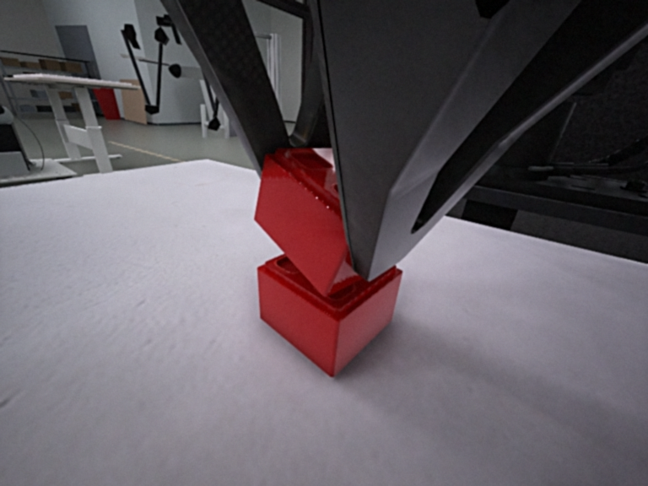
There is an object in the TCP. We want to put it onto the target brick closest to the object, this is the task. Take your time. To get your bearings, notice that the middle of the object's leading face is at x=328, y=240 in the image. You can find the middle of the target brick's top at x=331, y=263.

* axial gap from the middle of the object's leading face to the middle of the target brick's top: 7 mm
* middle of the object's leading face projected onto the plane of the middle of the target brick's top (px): x=327, y=260
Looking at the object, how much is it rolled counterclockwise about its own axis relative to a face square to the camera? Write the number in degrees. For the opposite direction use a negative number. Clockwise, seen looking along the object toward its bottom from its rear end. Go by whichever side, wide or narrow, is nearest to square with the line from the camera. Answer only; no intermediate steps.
-34.9
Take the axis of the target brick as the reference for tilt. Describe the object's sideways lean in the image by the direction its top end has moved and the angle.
Right, 14.2°
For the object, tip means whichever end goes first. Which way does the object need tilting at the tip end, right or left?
Right
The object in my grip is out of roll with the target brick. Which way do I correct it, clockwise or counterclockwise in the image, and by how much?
Counterclockwise, by 4.3°.
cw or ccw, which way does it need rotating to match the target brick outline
ccw
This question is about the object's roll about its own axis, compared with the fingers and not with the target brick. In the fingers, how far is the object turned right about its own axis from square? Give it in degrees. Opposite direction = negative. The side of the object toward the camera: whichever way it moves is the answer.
0.3
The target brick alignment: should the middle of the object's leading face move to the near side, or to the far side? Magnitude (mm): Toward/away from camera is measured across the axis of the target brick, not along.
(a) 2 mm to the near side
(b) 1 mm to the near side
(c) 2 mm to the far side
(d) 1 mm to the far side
a
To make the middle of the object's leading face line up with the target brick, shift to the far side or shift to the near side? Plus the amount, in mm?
near side, 2 mm
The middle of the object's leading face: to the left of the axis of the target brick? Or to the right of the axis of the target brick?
left
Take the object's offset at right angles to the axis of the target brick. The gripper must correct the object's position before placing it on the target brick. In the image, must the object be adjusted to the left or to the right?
To the right
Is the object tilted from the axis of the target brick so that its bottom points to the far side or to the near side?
far side
